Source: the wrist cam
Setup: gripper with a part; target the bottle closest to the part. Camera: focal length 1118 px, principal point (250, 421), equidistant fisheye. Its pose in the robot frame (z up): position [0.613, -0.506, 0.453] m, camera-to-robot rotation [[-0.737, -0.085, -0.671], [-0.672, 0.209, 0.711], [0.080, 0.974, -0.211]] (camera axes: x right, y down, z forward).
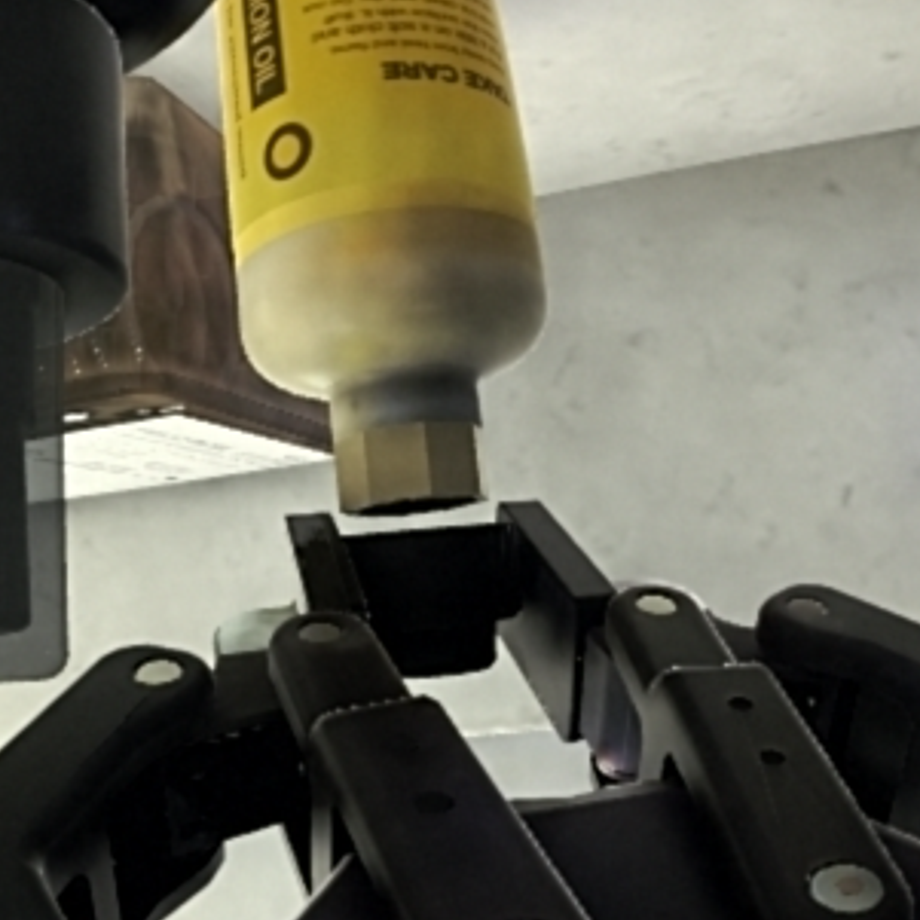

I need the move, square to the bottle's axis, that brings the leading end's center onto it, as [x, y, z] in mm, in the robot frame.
[0.8, 0.2, 0.0]

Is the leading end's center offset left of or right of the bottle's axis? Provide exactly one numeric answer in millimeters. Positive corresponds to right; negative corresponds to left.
0.7

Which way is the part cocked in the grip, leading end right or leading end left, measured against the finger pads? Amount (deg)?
0 deg

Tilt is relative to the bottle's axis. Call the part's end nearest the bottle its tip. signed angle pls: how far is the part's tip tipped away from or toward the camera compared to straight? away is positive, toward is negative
-5°

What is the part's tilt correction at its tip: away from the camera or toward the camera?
The tip needs 5° away from the camera.

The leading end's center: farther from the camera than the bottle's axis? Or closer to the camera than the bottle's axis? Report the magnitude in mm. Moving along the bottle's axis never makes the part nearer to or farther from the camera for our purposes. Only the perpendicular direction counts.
Hard to tell from this view: probably between 4.0 mm closer and 12.0 mm farther. A closer look or another angle would help.

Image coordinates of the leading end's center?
(422, 529)

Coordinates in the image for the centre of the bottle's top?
(415, 506)

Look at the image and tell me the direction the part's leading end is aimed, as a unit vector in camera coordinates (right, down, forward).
[-0.07, -0.99, 0.12]

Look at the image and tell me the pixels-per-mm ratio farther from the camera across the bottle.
0.9

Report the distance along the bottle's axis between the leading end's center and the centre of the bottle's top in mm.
3.3 mm

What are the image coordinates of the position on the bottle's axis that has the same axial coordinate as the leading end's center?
(417, 529)

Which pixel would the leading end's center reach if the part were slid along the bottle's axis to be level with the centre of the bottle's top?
(419, 506)
